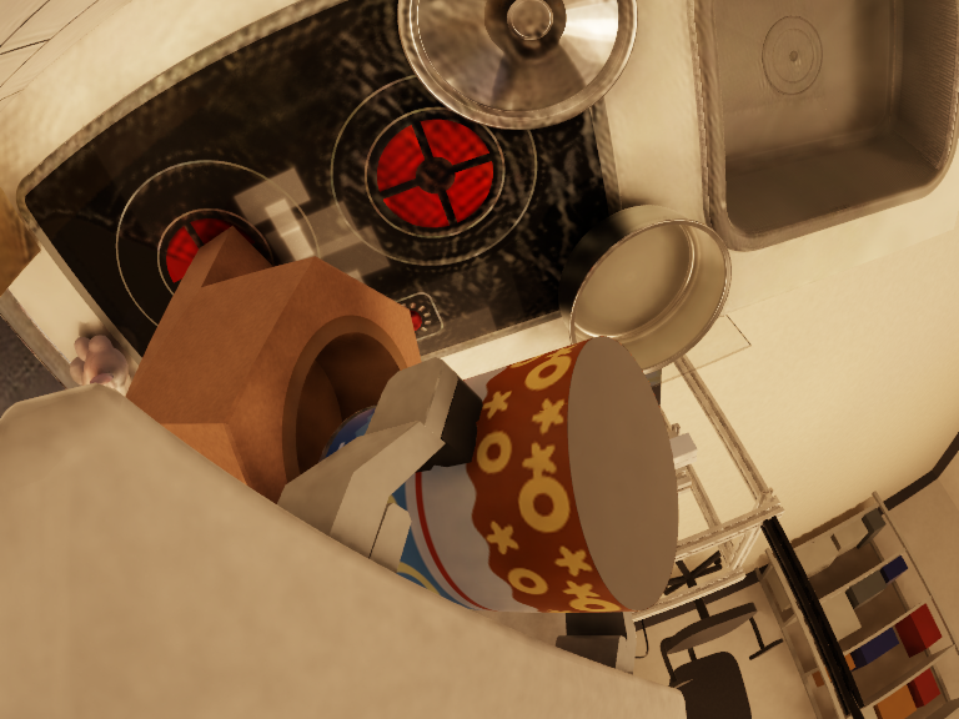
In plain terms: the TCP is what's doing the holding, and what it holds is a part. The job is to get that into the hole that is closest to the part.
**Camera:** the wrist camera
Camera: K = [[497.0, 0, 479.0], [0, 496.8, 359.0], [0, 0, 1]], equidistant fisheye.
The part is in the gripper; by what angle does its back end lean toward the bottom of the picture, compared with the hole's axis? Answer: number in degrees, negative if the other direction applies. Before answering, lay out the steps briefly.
Leading end at (398, 504)
50 mm back along its center line: (529, 488)
If it were straight, that would be at (553, 507)
The difference has a component of 22.6 px toward the top of the picture
At about 3.63 px/mm, that's 22.6 / 3.63 = 6.2 mm
Its back end leans asin(6.2 / 50) = 7° that way, so its leading end points toward the bottom of the picture
Answer: -7
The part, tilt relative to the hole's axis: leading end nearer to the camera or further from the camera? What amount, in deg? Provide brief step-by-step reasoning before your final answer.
If it were straight, the part would be seen about 60° from end-on
It's seen about 42° from end-on
Its back end leans 60 - 42 = 18° nearer to the camera, so its leading end points further from the camera
Answer: Further, 18 degrees
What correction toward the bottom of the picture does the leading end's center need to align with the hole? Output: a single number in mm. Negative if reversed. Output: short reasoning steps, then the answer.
Leading end at (398, 504), hole at (365, 438)
Gap along the axis ≈ 12.2 mm
Pushed straight in, it lands at (367, 502)
Its miss has a component of 64.8 px toward the bottom of the picture
Scale that way ≈ 2.98 px/mm
Offset = 64.8 / 2.98 = 21.7 mm
Answer: -21.7
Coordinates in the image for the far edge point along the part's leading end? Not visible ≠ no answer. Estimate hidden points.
(464, 497)
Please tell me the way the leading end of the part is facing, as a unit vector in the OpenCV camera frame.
[-0.77, 0.27, 0.57]
